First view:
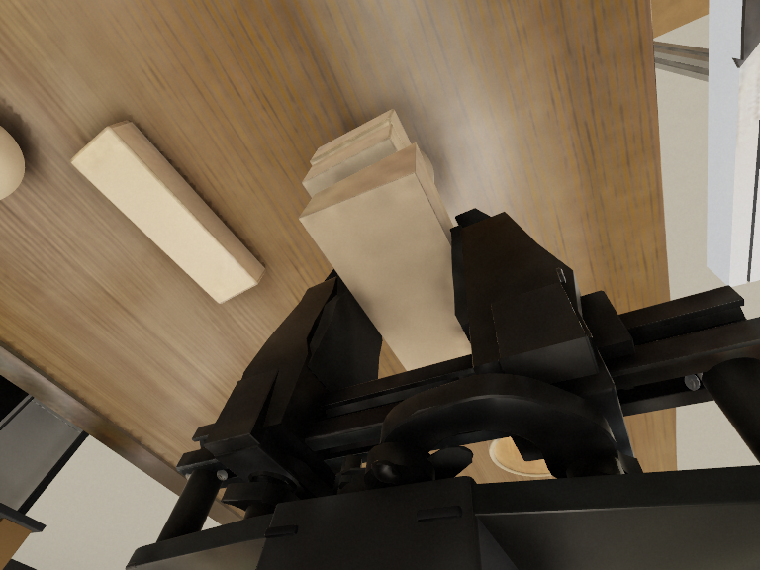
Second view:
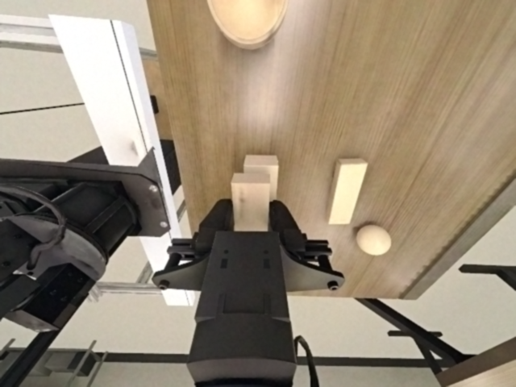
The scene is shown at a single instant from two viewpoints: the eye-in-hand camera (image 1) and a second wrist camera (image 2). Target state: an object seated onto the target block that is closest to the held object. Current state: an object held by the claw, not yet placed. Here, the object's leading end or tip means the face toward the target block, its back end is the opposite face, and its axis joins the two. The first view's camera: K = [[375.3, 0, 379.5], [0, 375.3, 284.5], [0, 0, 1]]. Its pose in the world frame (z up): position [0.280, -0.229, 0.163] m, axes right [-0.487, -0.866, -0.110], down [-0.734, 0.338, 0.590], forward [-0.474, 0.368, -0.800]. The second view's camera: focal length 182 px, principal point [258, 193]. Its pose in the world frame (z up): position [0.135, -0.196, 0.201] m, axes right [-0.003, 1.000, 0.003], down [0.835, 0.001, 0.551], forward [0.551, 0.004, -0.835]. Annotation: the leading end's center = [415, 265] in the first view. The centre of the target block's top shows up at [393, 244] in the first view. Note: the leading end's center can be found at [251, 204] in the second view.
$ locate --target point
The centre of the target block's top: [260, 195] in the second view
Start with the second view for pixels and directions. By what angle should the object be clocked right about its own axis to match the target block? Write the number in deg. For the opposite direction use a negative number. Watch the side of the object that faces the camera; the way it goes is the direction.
-1
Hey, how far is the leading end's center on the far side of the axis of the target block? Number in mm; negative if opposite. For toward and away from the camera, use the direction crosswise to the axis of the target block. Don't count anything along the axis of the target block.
-1.2
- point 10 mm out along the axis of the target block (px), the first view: [390, 261]
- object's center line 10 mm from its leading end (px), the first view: [414, 286]
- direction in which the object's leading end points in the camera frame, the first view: [0.11, -0.58, 0.81]
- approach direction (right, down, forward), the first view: [0.11, -0.59, 0.80]
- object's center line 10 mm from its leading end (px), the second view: [251, 211]
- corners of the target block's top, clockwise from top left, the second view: [243, 165], [279, 165], [275, 220], [245, 220]
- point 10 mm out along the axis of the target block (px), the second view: [260, 201]
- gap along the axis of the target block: 15.6 mm
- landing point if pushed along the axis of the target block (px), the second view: [252, 194]
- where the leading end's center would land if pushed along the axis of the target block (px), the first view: [417, 238]
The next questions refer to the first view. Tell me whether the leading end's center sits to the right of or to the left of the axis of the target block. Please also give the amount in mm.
7.4 mm right
